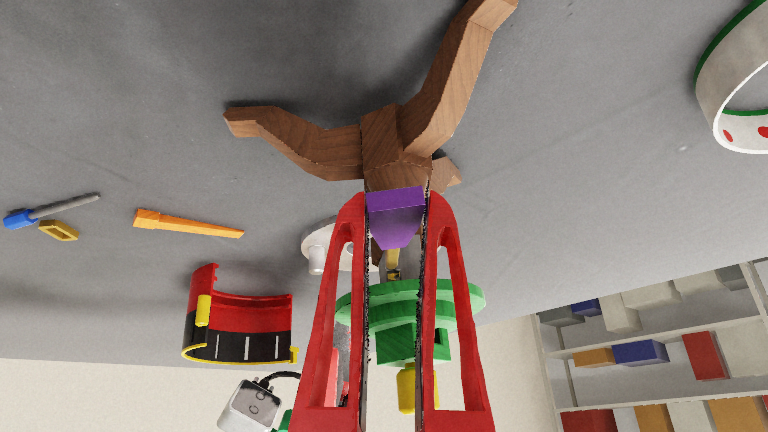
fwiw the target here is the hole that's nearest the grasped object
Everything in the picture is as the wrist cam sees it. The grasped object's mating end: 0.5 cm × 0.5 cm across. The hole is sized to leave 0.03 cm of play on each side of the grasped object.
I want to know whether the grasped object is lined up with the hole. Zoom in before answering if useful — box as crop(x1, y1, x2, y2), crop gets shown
crop(350, 220, 450, 320)
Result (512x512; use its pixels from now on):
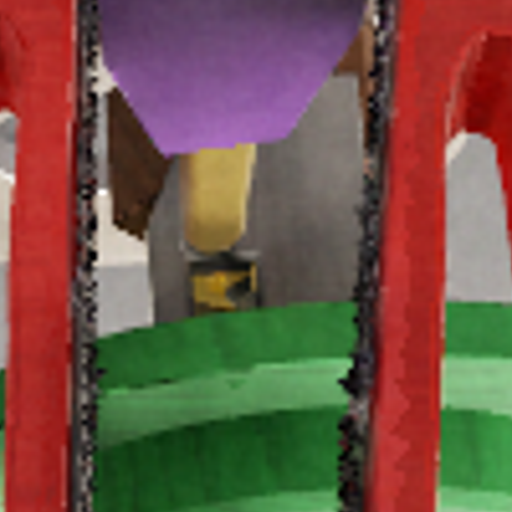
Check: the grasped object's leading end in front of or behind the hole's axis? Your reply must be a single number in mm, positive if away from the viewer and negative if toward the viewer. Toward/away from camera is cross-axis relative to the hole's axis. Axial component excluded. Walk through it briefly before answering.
Leading end at (211, 225), hole at (224, 288)
Gap along the axis ≈ 10.3 mm
Pushed straight in, it lands at (208, 265)
Its miss has a component of 21.5 px away from the viewer
Scale that way ≈ 10.93 px/mm
Offset = 21.5 / 10.93 = 2.0 mm
Final answer: 2.0
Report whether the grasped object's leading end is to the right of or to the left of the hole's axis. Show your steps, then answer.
Leading end at (211, 225), hole at (224, 288)
Gap along the axis ≈ 10.3 mm
Pushed straight in, it lands at (208, 265)
Its miss has a component of 18.7 px to the left
Scale that way ≈ 11.46 px/mm
Offset = 18.7 / 11.46 = 1.6 mm
Final answer: Left
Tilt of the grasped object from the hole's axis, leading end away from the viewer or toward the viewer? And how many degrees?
Away, 6°
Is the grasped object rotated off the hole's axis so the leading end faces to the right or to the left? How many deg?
0°
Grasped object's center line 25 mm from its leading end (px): (216, 142)
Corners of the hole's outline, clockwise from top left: (189, 258), (256, 255), (261, 319), (193, 323)
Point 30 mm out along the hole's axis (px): (237, 161)
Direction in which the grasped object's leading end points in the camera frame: [0.00, 0.34, 0.94]
